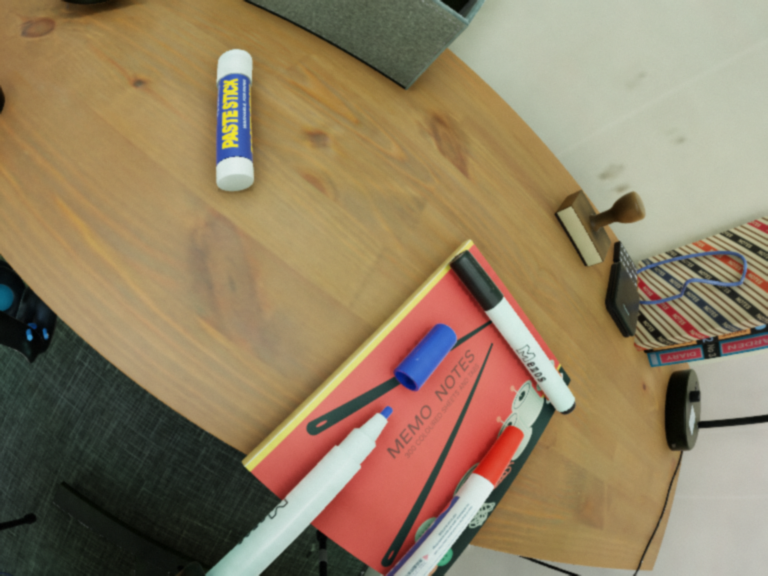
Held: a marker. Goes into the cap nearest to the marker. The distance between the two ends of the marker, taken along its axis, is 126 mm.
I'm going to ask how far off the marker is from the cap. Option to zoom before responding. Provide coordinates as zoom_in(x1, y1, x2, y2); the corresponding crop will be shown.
zoom_in(340, 340, 470, 470)
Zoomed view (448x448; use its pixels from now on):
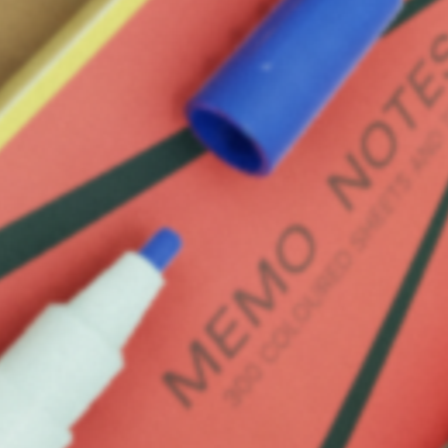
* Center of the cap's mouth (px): (226, 140)
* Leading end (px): (174, 234)
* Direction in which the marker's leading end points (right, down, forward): [0.62, -0.59, 0.51]
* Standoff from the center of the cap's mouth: 15.5 mm
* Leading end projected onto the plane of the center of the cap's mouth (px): (246, 150)
